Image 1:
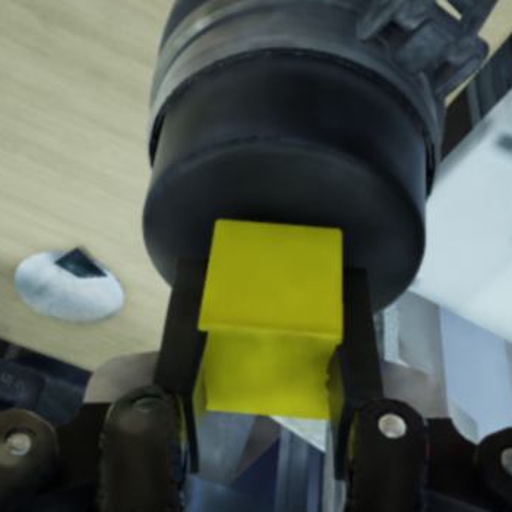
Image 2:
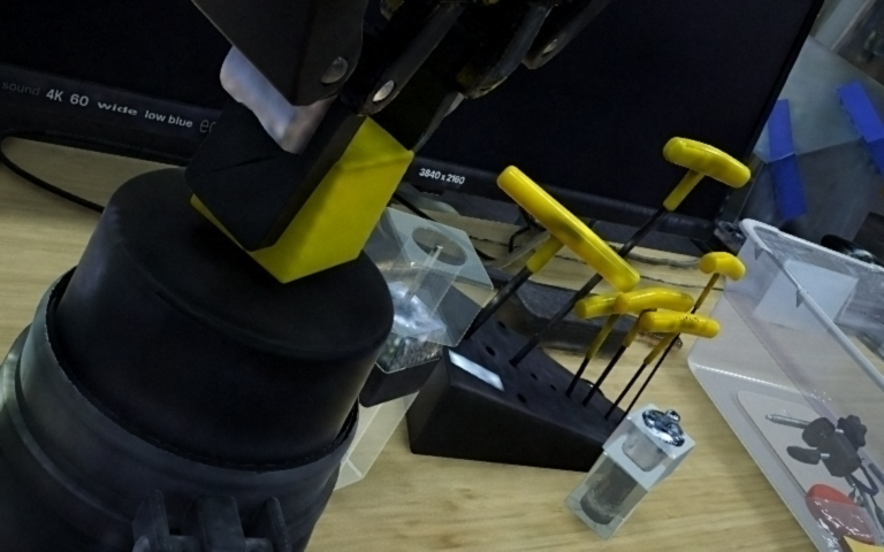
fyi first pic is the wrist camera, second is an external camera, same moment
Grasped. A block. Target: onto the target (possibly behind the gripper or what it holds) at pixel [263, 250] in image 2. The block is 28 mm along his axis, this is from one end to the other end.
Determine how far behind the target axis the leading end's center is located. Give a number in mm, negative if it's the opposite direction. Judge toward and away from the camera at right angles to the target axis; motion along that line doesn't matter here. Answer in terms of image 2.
0.1

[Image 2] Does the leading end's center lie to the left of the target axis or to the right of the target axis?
Right

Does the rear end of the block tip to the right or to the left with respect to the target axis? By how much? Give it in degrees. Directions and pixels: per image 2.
Right, 1 deg

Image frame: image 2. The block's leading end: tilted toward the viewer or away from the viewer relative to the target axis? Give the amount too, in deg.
Away, 1 deg

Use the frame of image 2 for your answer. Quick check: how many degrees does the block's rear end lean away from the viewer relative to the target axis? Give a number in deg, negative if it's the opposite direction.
-1

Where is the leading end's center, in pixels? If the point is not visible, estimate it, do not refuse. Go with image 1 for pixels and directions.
(278, 266)

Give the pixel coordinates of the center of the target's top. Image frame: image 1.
(281, 251)

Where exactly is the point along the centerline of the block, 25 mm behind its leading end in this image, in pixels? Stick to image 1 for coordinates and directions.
(268, 361)

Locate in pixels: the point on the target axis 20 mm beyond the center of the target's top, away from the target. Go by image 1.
(274, 323)

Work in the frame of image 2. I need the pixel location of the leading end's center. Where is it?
(275, 232)

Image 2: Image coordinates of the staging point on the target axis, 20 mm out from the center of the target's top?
(302, 172)

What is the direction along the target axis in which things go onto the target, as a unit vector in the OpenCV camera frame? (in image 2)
[-0.47, 0.77, 0.43]

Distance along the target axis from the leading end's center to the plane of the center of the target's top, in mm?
4.9 mm

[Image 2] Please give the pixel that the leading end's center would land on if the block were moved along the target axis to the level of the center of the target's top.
(266, 251)

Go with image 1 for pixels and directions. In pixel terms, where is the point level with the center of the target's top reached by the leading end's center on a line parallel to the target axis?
(279, 249)

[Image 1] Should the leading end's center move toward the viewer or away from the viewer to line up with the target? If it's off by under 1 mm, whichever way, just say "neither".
neither
